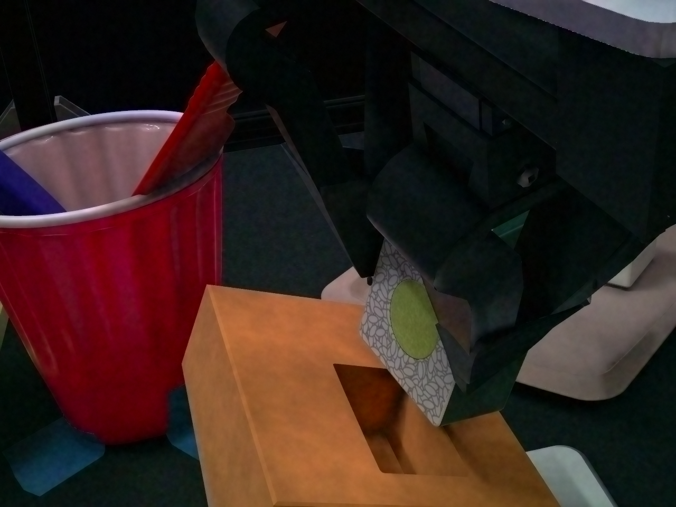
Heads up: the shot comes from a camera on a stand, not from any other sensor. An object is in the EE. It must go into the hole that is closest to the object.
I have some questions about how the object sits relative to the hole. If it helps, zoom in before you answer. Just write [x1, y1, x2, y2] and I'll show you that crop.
[300, 227, 580, 507]
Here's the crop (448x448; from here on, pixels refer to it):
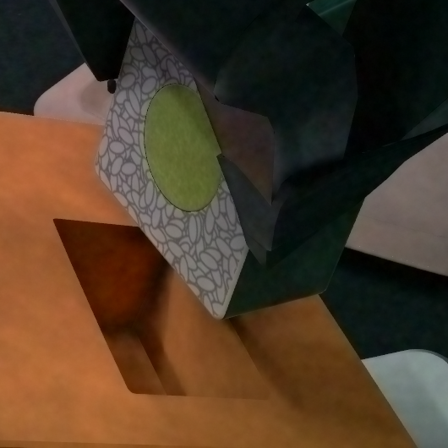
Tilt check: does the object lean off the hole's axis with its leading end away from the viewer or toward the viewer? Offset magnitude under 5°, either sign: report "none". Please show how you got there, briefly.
Leading end at (203, 232)
10 mm back along its center line: (221, 182)
If it were straight, that would be at (227, 181)
The difference has a component of 3.6 px toward the viewer
At about 3.05 px/mm, that's 3.6 / 3.05 = 1.2 mm
Its tail end leans asin(1.2 / 10) = 7° that way, so its leading end points away from the viewer
Answer: away
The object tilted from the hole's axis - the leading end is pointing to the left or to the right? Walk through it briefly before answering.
Leading end at (203, 232)
10 mm back along its center line: (221, 182)
If it were straight, that would be at (227, 181)
The difference has a component of 4.6 px to the left
At about 6.62 px/mm, that's 4.6 / 6.62 = 0.7 mm
Its tail end leans asin(0.7 / 10) = 4° that way, so its leading end points to the right
Answer: right
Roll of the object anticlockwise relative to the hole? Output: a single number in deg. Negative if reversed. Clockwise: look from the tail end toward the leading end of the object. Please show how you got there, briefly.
Across its leading end, its midline runs from (141, 161) to (272, 312)
Matched to the hole, that would run from (165, 159) to (246, 315)
So it's rolled about 14° anticlockwise
Answer: 14
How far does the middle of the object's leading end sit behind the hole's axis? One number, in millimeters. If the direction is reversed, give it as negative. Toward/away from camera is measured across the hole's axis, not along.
3.6
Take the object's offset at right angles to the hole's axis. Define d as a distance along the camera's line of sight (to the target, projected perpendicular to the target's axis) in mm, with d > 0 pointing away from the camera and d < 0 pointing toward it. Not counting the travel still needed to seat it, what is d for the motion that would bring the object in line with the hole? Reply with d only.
-3.6
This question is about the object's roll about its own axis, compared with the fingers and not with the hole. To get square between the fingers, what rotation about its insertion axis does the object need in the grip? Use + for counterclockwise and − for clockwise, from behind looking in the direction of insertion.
-2°
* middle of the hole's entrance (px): (156, 304)
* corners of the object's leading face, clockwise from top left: (89, 170), (191, 152), (325, 298), (218, 326)
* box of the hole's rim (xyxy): [50, 217, 274, 400]
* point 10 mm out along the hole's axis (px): (179, 254)
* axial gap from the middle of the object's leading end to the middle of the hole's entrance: 13.4 mm
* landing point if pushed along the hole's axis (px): (173, 298)
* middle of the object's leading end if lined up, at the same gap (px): (187, 237)
